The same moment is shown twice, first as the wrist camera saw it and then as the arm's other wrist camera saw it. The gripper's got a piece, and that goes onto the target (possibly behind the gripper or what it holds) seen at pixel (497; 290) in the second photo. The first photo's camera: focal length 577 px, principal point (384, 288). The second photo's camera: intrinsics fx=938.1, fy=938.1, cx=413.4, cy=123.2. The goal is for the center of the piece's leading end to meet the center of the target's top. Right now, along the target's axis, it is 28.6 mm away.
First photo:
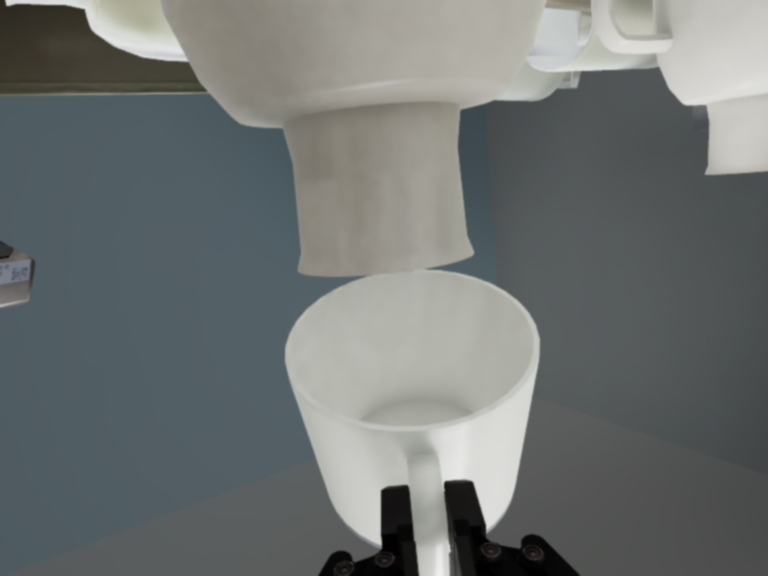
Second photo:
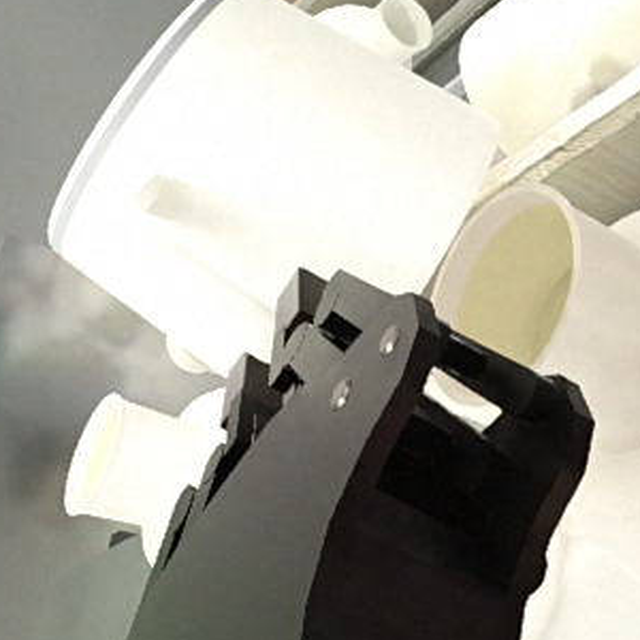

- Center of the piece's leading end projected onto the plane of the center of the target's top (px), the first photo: (402, 258)
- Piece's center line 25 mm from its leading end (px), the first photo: (413, 386)
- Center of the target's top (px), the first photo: (385, 259)
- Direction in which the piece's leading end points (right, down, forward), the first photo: [-0.08, -0.83, -0.55]
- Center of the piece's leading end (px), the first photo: (410, 335)
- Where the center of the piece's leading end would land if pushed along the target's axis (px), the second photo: (484, 307)
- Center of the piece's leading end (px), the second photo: (398, 270)
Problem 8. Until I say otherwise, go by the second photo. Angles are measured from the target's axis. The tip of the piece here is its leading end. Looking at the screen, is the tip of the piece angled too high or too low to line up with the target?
Too low
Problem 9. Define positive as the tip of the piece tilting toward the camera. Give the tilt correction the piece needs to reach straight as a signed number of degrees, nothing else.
-21.0
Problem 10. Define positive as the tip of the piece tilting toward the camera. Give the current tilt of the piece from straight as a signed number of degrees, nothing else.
21.0
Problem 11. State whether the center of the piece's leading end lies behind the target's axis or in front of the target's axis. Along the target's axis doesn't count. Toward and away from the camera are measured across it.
Behind
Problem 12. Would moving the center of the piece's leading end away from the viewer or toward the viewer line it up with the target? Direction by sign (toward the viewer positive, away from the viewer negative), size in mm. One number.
3
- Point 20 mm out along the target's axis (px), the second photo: (438, 264)
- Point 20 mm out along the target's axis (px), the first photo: (391, 314)
